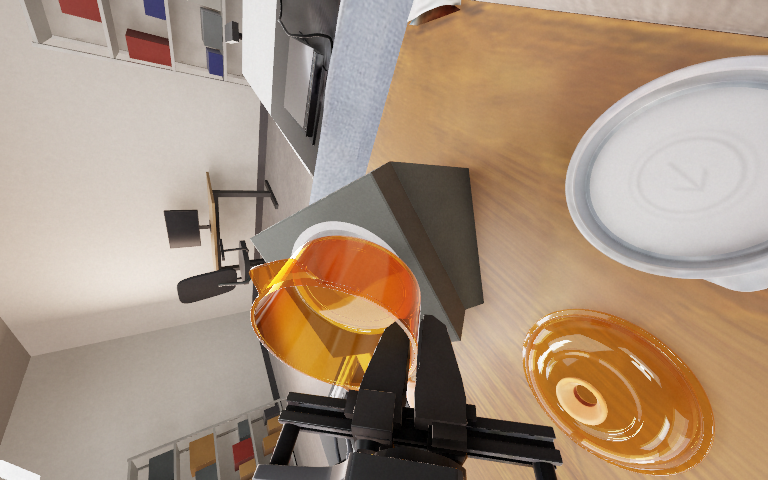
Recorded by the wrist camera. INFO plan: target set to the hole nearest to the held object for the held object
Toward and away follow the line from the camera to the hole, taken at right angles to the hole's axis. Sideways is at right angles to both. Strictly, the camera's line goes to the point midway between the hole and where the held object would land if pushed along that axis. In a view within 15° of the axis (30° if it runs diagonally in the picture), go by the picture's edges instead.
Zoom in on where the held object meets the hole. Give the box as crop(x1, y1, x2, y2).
crop(230, 80, 530, 380)
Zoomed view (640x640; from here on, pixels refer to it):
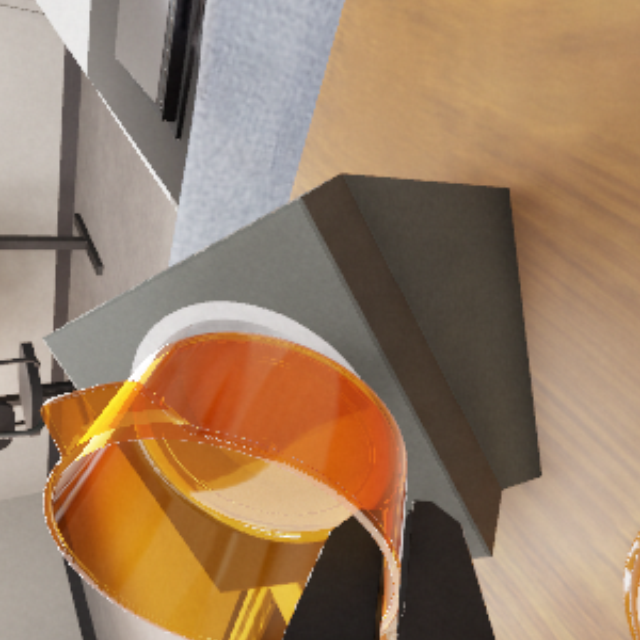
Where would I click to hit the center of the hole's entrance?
(251, 433)
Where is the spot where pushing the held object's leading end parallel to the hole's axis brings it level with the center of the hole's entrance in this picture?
(294, 403)
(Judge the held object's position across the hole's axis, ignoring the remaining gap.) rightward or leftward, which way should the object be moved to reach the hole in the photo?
leftward
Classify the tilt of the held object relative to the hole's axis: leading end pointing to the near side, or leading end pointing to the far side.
near side
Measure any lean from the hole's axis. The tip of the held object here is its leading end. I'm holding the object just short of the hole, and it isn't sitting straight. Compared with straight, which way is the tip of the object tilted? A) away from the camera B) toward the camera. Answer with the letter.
B
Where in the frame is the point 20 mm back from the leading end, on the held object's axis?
(242, 500)
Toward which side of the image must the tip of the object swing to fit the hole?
Right
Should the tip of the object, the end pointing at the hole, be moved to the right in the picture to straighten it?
Yes
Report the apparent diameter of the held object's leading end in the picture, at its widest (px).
284
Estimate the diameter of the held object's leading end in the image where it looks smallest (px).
189
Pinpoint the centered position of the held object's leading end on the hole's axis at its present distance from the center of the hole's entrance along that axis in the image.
(218, 473)
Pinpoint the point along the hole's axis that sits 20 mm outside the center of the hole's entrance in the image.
(221, 470)
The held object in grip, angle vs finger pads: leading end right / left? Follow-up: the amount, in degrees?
2 degrees right
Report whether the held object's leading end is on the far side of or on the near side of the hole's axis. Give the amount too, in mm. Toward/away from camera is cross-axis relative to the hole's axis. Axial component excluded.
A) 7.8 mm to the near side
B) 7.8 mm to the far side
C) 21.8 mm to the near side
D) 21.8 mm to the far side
C
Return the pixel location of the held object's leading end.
(264, 443)
